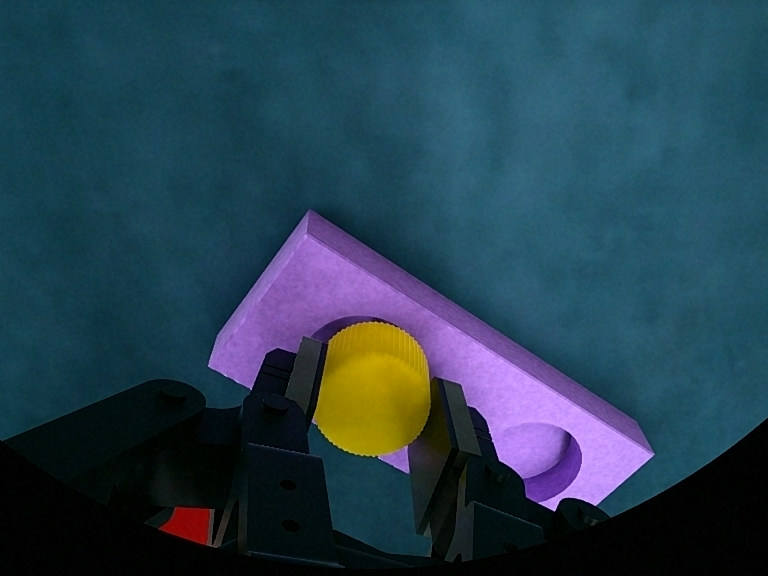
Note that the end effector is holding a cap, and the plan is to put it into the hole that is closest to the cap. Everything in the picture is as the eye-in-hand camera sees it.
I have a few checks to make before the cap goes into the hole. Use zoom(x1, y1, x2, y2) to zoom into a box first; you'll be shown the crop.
zoom(240, 260, 490, 510)
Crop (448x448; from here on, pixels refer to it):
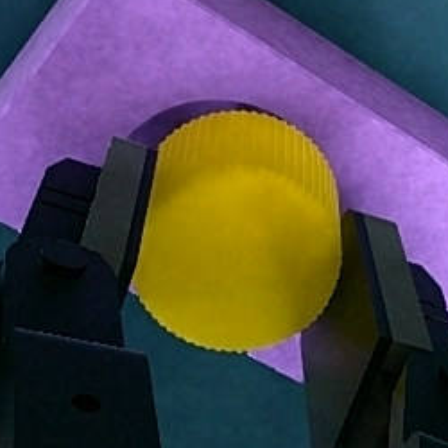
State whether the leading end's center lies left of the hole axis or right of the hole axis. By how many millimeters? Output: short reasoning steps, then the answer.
Leading end at (238, 200), hole at (214, 192)
Gap along the axis ≈ 3.1 mm
Pushed straight in, it lands at (237, 188)
Its miss has a component of 23.4 px right
Scale that way ≈ 6.64 px/mm
Offset = 23.4 / 6.64 = 3.5 mm
=> 3.5 mm right
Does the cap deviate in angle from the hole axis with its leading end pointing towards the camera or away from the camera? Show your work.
If it were straight, the cap would be seen about 35° from end-on
It's seen about 27° from end-on
Its back end leans 35 - 27 = 8° towards the camera, so its leading end points away from the camera
=> Away
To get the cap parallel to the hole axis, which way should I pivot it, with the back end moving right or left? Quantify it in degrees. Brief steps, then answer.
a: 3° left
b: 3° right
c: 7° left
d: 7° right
Leading end at (238, 200)
10 mm back along its center line: (236, 233)
If it were straight, that would be at (240, 241)
The difference has a component of 4.1 px left
At about 7.08 px/mm, that's 4.1 / 7.08 = 0.6 mm
Its back end leans asin(0.6 / 10) = 3° that way, so its leading end points right
=> b
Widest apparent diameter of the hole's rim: 215 px
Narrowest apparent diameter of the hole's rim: 177 px
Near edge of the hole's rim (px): (210, 99)
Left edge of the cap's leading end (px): (139, 202)
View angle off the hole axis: 35°
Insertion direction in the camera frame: [-0.04, -0.47, 0.88]
